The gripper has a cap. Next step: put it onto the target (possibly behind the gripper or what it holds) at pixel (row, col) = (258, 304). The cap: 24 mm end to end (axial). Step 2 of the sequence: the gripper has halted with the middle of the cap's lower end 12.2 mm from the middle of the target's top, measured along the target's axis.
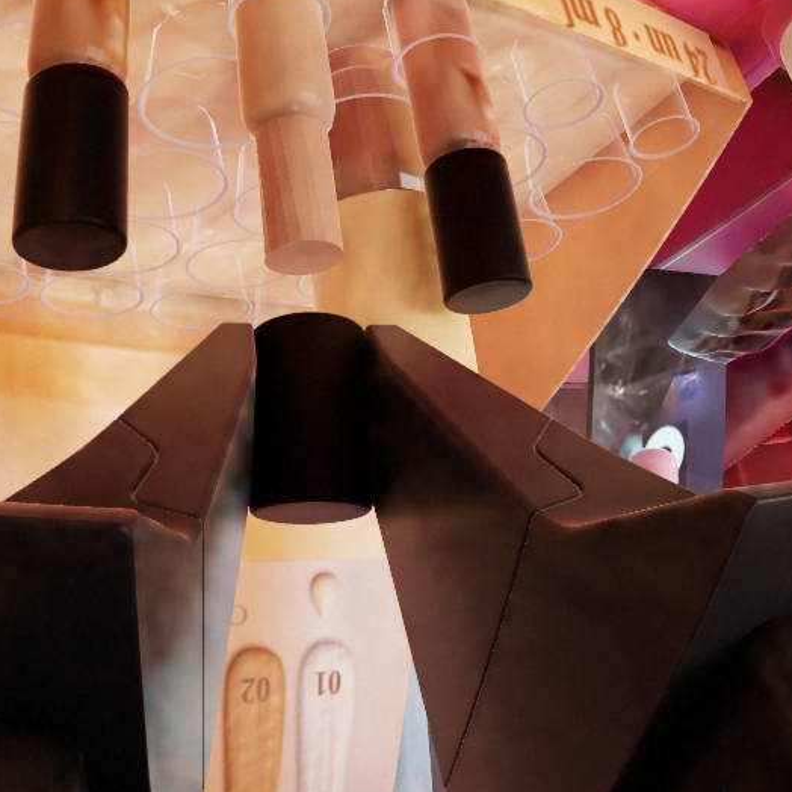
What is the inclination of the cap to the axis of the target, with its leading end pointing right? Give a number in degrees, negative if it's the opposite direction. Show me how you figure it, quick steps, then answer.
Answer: Leading end at [307, 333]
20 mm back along its center line: [311, 485]
If it were straight, that would be at [322, 486]
The difference has a component of 10.7 px left
At about 8.29 px/mm, that's 10.7 / 8.29 = 1.3 mm
Its back end leans asin(1.3 / 20) = 4° that way, so its leading end points right
Final answer: 4

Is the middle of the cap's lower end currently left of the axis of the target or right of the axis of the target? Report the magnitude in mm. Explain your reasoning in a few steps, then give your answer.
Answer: Leading end at [307, 333], target at [304, 258]
Gap along the axis ≈ 12.2 mm
Pushed straight on, it lands at [299, 249]
Its miss has a component of 3.7 px left
Scale that way ≈ 7.32 px/mm
Offset = 3.7 / 7.32 = 0.5 mm
Final answer: Left, 0.5 mm

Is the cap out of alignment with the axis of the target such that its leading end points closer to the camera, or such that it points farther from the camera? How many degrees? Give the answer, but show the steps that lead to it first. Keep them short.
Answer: Leading end at [307, 333]
20 mm back along its center line: [311, 485]
If it were straight, that would be at [322, 486]
The difference has a component of 1.6 px closer to the camera
At about 1.49 px/mm, that's 1.6 / 1.49 = 1.1 mm
Its back end leans asin(1.1 / 20) = 3° that way, so its leading end points farther from the camera
Final answer: Farther, 3°

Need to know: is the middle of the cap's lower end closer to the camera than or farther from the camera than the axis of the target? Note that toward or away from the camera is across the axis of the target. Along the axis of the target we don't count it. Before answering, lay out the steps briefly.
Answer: Leading end at [307, 333], target at [304, 258]
Gap along the axis ≈ 12.2 mm
Pushed straight on, it lands at [299, 249]
Its miss has a component of 9.6 px closer to the camera
Scale that way ≈ 3.21 px/mm
Offset = 9.6 / 3.21 = 3.0 mm
Final answer: Closer

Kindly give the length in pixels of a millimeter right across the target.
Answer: 7.2

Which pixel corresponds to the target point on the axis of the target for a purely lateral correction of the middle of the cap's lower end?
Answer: [312, 341]
